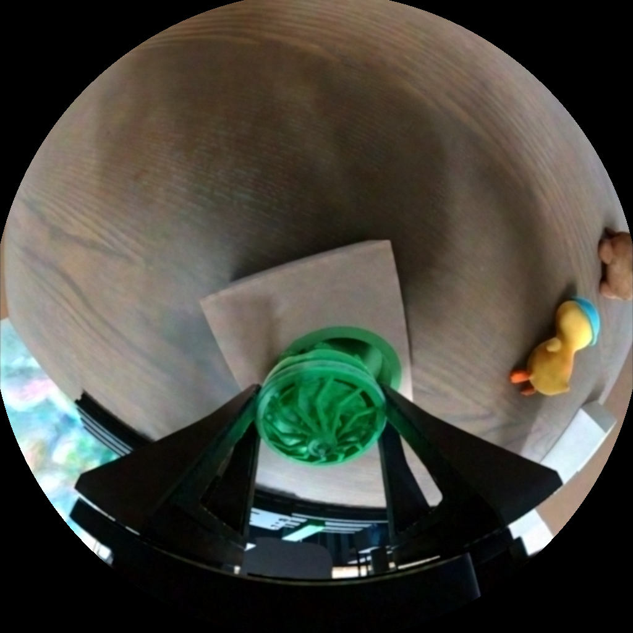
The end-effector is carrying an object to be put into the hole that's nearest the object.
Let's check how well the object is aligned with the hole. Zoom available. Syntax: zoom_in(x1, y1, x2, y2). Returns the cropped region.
zoom_in(230, 310, 450, 530)
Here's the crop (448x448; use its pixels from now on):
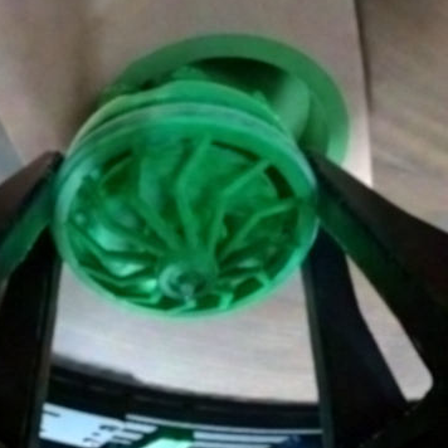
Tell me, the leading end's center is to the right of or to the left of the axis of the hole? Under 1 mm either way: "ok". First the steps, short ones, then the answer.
Leading end at (182, 168), hole at (221, 156)
Gap along the axis ≈ 3.7 mm
Pushed straight in, it lands at (181, 158)
Its miss has a component of 39.4 px to the left
Scale that way ≈ 4.31 px/mm
Offset = 39.4 / 4.31 = 9.1 mm
Answer: Left
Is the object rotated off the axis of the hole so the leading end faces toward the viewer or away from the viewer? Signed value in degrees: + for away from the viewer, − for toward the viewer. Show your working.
If it were straight, the object would be seen about 39° from end-on
It's seen about 33° from end-on
Its back end leans 39 - 33 = 6° toward the viewer, so its leading end points away from the viewer
Answer: +6
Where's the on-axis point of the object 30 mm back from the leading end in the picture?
(185, 260)
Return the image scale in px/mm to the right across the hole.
4.3
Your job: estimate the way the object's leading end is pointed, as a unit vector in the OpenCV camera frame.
[-0.01, -0.23, 0.97]
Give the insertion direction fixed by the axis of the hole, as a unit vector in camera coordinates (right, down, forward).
[-0.01, -0.33, 0.94]
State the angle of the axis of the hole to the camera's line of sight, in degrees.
38 deg
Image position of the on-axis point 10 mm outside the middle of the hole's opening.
(225, 184)
